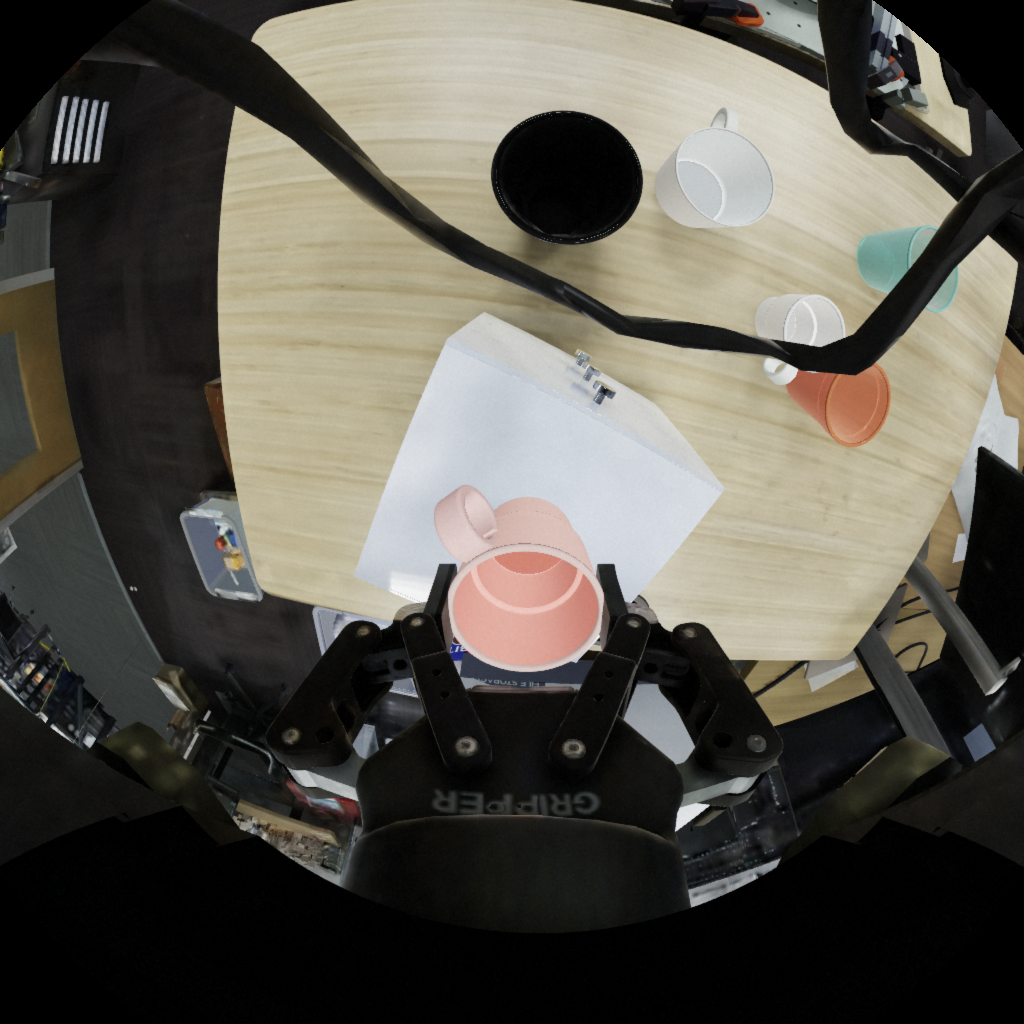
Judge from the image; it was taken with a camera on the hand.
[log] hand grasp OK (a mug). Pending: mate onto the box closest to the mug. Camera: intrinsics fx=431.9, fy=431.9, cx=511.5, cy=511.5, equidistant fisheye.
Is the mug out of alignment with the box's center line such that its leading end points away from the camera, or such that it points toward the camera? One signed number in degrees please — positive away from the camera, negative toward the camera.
+6.9

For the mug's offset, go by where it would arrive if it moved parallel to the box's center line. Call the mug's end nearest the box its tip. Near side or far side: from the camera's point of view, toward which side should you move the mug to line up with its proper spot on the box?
Far side

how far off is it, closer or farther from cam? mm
closer, 10.9 mm

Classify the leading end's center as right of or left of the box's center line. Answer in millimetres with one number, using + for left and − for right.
-0.7

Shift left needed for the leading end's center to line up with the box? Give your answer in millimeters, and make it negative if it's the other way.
+0.7

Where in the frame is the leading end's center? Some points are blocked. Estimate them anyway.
(527, 537)

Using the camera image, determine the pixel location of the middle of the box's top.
(526, 537)

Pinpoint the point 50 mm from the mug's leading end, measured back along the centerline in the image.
(526, 592)

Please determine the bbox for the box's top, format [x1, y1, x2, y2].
[353, 337, 725, 663]

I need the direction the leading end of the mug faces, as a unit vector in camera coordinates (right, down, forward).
[0.05, -0.41, 0.91]

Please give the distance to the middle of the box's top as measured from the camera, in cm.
24.4 cm

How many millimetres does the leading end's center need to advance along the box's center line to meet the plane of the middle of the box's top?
16.0 mm

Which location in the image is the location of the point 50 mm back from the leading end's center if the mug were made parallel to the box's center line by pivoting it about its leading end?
(525, 603)

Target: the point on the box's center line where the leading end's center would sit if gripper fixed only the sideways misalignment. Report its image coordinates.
(525, 554)

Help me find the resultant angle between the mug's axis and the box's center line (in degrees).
6.9 deg
